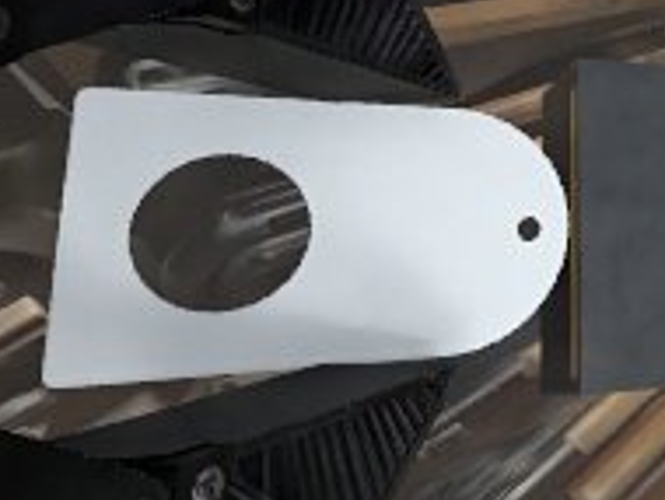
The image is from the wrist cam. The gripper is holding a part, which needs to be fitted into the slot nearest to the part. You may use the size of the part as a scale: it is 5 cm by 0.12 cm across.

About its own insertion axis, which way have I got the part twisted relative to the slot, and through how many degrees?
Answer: Clockwise, through 7 degrees.
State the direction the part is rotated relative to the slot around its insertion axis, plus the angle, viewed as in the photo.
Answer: clockwise, 7°
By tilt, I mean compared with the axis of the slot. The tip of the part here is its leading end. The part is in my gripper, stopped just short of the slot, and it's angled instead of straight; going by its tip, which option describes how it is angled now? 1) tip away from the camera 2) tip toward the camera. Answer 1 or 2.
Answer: 1
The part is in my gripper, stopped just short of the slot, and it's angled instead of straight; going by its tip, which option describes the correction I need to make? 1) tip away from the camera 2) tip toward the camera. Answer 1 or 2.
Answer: 2
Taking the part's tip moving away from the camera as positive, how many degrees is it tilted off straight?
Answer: 4°
